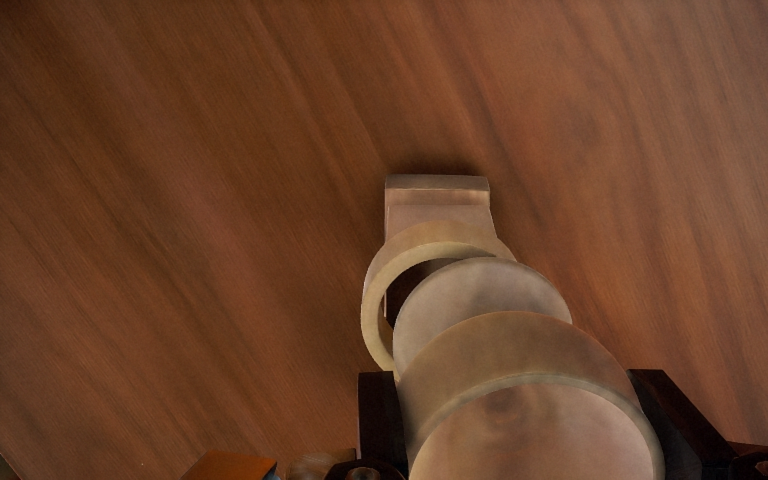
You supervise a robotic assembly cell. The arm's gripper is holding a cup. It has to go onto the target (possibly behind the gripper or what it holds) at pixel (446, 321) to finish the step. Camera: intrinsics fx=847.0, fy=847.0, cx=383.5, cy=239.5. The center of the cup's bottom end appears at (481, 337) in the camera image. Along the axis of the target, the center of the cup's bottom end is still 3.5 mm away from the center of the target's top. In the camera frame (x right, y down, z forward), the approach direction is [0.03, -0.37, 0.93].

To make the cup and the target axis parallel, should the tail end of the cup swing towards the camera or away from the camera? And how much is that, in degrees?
0.6 deg away

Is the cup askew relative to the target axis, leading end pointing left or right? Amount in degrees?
4.1 deg left

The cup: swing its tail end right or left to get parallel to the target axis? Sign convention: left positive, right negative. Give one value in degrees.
+4.1

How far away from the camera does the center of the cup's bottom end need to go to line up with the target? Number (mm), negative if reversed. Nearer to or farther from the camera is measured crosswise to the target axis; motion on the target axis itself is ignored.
-3

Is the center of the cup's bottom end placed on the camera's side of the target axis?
No

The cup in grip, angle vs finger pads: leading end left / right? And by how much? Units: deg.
0.0 deg
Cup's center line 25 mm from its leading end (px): (499, 393)
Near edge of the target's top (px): (435, 241)
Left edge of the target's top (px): (360, 331)
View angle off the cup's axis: 28.6 deg
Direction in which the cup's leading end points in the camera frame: [-0.04, -0.35, 0.93]
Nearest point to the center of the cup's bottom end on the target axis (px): (446, 328)
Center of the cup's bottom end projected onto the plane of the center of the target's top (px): (480, 330)
